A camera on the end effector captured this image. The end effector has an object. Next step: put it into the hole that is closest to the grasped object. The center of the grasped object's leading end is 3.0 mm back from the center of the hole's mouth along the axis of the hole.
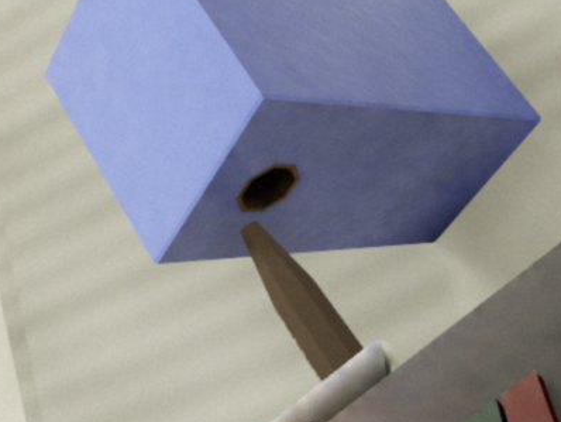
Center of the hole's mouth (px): (268, 188)
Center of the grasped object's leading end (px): (247, 226)
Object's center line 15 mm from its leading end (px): (305, 311)
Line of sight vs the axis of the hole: 60°
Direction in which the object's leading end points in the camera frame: [-0.55, -0.80, 0.24]
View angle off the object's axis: 68°
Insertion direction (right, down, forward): [-0.52, -0.78, 0.35]
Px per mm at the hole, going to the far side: 3.6
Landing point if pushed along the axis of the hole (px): (237, 210)
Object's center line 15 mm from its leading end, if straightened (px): (300, 309)
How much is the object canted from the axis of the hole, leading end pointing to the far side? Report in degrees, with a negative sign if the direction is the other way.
-7
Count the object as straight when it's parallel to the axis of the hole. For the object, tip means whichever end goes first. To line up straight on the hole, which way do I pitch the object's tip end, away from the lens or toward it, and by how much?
Away from the lens, 7°
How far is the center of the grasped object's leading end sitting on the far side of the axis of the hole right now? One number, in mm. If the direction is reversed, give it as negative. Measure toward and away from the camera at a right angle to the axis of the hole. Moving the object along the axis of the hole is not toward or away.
0.5
